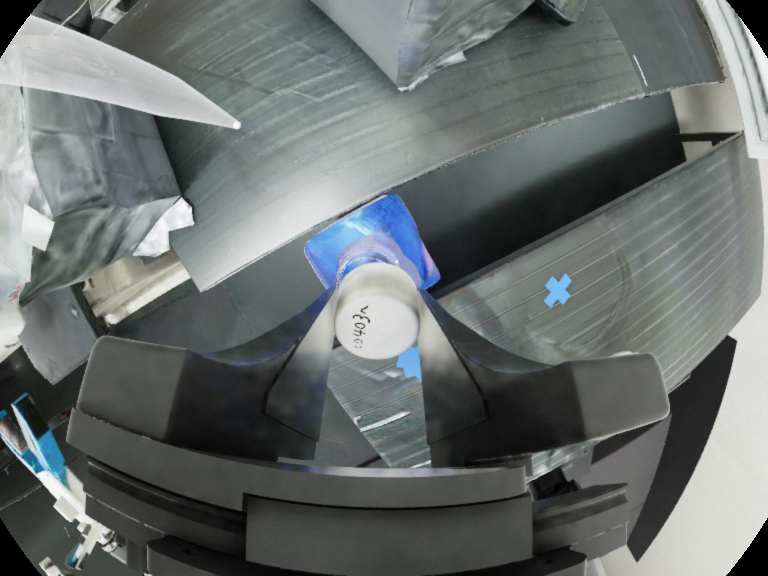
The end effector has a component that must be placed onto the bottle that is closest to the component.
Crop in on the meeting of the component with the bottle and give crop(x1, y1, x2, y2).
crop(290, 230, 450, 390)
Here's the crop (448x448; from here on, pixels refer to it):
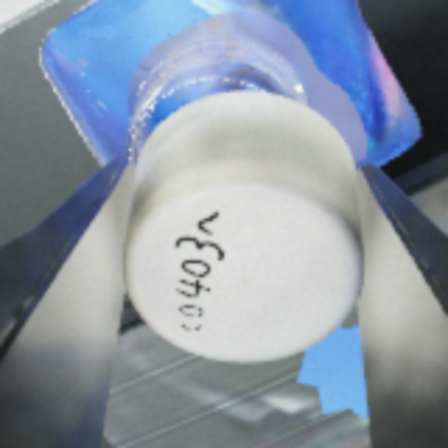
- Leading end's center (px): (245, 189)
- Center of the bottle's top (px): (213, 161)
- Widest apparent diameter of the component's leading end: 223 px
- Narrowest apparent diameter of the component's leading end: 186 px
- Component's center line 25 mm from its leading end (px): (243, 277)
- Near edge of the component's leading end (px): (249, 89)
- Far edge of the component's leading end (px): (242, 276)
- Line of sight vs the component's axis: 34°
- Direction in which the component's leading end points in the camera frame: [0.00, -0.53, 0.85]
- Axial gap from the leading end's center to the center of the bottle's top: 6 mm
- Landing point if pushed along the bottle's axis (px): (245, 179)

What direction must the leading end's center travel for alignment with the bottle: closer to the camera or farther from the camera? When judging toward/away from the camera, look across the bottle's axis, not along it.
Closer

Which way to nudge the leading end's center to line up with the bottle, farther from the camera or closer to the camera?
Closer

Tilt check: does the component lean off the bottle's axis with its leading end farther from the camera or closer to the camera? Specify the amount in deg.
Closer, 14°
